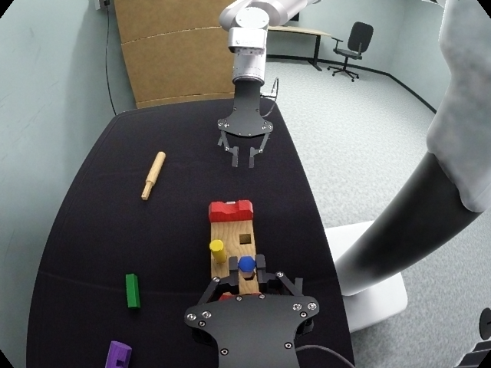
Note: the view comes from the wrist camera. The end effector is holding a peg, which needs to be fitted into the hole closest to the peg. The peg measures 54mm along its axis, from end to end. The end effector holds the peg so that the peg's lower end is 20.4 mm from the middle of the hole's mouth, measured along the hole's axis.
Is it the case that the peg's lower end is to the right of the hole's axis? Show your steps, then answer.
Lower end at [246, 271], hole at [248, 274]
Gap along the axis ≈ 20.4 mm
Pushed straight in, it lands at [246, 275]
Its miss has a component of 2.4 px to the left
Scale that way ≈ 0.81 px/mm
Offset = 2.4 / 0.81 = 3.0 mm
Final answer: No

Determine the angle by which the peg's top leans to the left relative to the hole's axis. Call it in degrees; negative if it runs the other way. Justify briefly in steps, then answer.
Lower end at [246, 271]
50 mm back along its center line: [246, 264]
If it were straight, that would be at [246, 256]
The difference has a component of 0.5 px to the right
At about 1.09 px/mm, that's 0.5 / 1.09 = 0.5 mm
Its top leans asin(0.5 / 50) = 1° that way, so its lower end points to the left
Final answer: -1

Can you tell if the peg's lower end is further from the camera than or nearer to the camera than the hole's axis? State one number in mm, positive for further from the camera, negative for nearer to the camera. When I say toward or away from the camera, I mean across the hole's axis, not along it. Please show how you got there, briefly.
Lower end at [246, 271], hole at [248, 274]
Gap along the axis ≈ 20.4 mm
Pushed straight in, it lands at [246, 275]
Its miss has a component of 1.6 px nearer to the camera
Scale that way ≈ 0.76 px/mm
Offset = 1.6 / 0.76 = 2.1 mm
Final answer: -2.1

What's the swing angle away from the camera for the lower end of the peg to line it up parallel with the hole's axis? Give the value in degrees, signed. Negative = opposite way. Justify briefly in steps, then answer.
If it were straight, the peg would be seen about 16° from end-on
It's seen about 7° from end-on
Its top leans 16 - 7 = 9° nearer to the camera, so its lower end points further from the camera
Final answer: -9
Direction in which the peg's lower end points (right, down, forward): [0.00, 0.53, 0.85]
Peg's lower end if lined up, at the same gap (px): [248, 269]
